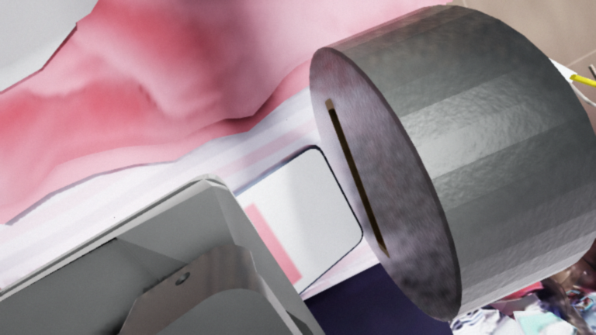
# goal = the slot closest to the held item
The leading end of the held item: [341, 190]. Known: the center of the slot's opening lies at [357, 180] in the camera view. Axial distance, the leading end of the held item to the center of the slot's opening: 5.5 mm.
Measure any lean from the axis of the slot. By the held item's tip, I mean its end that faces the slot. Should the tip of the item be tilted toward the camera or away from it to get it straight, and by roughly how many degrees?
Toward the camera, 12°
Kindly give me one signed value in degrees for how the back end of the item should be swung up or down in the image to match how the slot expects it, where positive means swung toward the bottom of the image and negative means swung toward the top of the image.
-13°
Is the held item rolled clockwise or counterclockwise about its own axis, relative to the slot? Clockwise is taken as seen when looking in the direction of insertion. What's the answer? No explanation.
clockwise
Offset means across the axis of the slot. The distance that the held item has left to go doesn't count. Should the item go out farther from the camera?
No
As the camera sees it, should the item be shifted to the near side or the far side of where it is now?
the near side
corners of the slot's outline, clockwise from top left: [328, 110], [333, 107], [387, 251], [377, 241]
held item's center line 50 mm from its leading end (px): [276, 239]
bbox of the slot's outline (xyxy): [328, 107, 387, 251]
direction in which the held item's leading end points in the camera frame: [0.80, -0.54, 0.27]
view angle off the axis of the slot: 76°
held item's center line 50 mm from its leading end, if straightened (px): [268, 221]
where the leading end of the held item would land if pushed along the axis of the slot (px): [349, 187]
